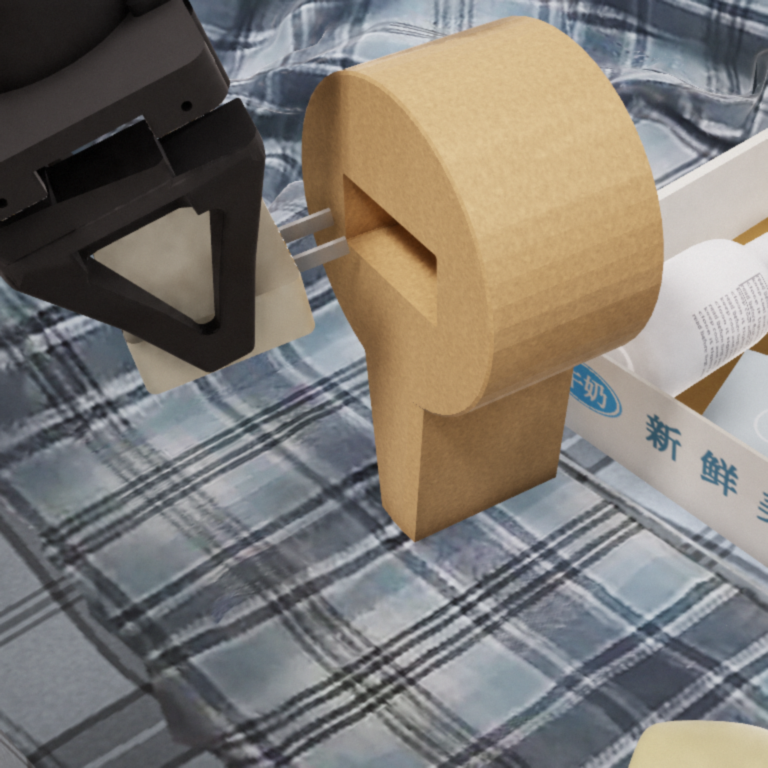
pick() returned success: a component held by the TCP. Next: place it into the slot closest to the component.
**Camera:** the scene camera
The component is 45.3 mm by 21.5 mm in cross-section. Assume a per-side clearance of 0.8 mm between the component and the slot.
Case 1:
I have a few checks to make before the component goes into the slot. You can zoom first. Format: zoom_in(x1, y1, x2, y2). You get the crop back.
zoom_in(190, 10, 590, 410)
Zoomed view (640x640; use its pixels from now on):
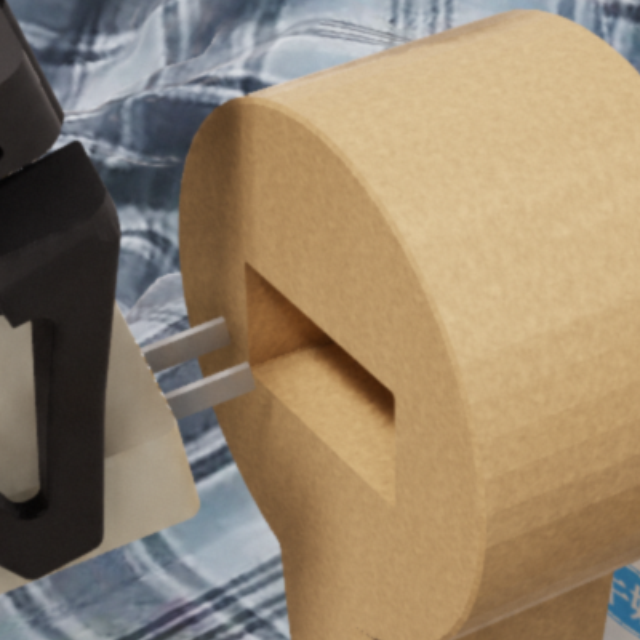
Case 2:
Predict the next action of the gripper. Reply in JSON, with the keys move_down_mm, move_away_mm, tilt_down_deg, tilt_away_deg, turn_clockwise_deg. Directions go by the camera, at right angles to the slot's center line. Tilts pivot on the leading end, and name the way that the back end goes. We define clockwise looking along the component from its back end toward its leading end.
{"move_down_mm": 9.4, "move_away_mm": -21.1, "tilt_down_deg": -1, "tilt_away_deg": -16, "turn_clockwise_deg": -6}
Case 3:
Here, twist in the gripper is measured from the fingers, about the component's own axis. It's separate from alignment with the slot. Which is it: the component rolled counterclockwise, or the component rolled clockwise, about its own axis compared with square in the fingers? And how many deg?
7° clockwise
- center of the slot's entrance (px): x=318, y=382
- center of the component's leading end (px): x=239, y=352
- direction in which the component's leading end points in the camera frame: [0.92, -0.37, 0.11]
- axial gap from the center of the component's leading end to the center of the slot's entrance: 0.0025 m
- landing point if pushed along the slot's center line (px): x=251, y=347
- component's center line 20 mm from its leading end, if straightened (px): x=138, y=389
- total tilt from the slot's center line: 16°
